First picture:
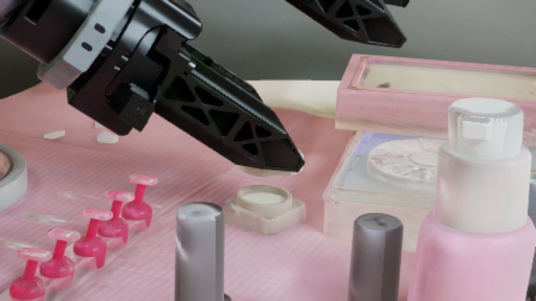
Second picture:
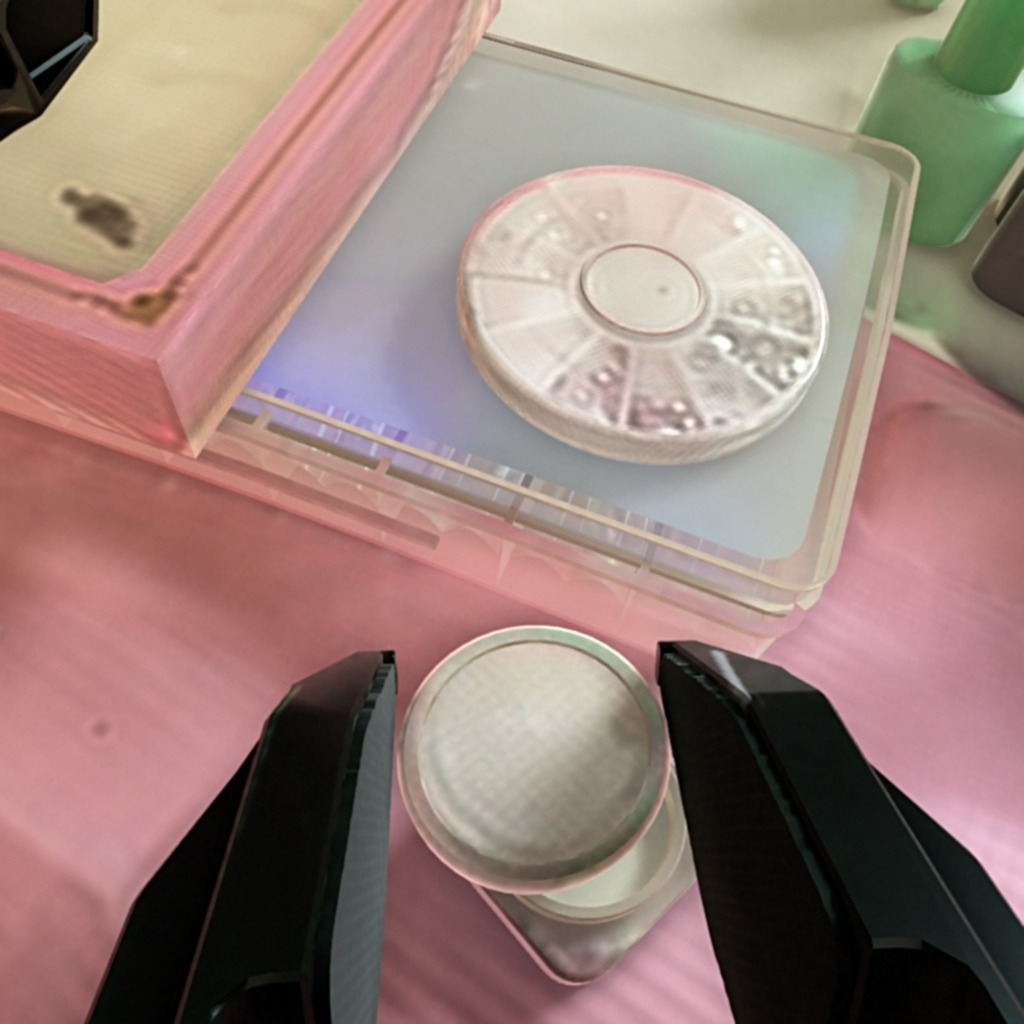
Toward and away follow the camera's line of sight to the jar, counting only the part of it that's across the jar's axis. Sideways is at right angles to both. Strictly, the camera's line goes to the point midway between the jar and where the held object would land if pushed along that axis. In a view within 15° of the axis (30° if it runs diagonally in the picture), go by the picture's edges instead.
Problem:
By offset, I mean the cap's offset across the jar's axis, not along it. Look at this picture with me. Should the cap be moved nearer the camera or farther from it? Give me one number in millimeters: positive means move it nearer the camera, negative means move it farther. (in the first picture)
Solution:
+8.5 mm
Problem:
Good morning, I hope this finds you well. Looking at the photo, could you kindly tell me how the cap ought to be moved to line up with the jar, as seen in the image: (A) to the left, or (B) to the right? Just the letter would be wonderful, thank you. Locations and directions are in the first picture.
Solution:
A
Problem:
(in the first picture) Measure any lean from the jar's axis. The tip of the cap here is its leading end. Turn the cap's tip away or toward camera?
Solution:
away
